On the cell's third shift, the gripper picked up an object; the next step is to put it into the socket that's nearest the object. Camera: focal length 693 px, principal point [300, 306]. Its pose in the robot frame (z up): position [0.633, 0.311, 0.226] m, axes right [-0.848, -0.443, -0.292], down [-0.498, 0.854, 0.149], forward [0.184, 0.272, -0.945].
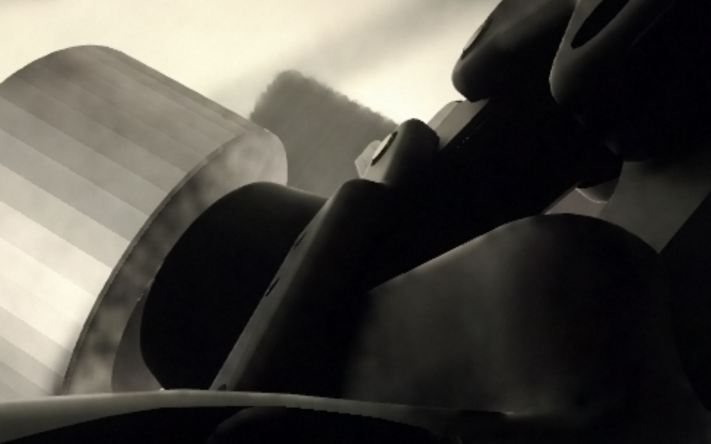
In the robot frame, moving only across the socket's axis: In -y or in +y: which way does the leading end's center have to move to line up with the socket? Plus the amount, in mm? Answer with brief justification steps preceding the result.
Move down in the image ≈ 7.5 mm, along [0.00, 0.94, 0.33]
Move away from the camera ≈ 19.5 mm, along [0.00, 0.33, -0.94]
y: 7.5 × 0.94 + 19.5 × 0.33 = 13.5 mm
Answer: +y, 13.5 mm
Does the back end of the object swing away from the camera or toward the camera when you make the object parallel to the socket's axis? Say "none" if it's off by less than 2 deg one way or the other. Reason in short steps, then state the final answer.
Leading end at [220, 281]
10 mm back along its center line: [256, 305]
If it were straight, that would be at [260, 304]
The difference has a component of 2.1 px toward the camera
At about 1.15 px/mm, that's 2.1 / 1.15 = 1.8 mm
Its back end leans asin(1.8 / 10) = 10° that way, so its leading end points away from the camera
Answer: Away
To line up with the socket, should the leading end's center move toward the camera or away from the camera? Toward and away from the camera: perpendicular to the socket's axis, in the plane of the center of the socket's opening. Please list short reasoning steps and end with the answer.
Leading end at [220, 281], socket at [190, 302]
Gap along the axis ≈ 9.8 mm
Pushed straight in, it lands at [182, 258]
Its miss has a component of 29.3 px toward the camera
Scale that way ≈ 1.5 px/mm
Offset = 29.3 / 1.5 = 19.5 mm
Answer: Away
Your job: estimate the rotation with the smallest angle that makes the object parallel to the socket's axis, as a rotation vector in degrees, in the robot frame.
[0, -11, -1]
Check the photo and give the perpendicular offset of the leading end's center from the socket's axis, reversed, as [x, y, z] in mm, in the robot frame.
[0.0, 13.5, -15.9]
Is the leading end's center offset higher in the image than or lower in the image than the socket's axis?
Higher
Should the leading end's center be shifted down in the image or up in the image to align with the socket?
Down
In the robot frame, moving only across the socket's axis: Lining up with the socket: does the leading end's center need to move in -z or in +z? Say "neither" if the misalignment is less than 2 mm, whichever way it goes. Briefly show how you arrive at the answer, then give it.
Move down in the image ≈ 7.5 mm, along [0.00, 0.94, 0.33]
Move away from the camera ≈ 19.5 mm, along [0.00, 0.33, -0.94]
z: 7.5 × 0.33 + 19.5 × -0.94 = -15.9 mm
Answer: -z
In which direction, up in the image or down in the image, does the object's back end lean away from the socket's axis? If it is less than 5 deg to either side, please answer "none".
none
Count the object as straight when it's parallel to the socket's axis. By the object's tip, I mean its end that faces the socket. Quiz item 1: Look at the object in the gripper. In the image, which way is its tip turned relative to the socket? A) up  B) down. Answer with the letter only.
A
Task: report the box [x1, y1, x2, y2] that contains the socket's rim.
[111, 195, 256, 405]
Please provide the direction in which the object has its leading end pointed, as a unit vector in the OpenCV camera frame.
[-0.78, -0.51, 0.36]
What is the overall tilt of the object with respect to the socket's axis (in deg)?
11 deg
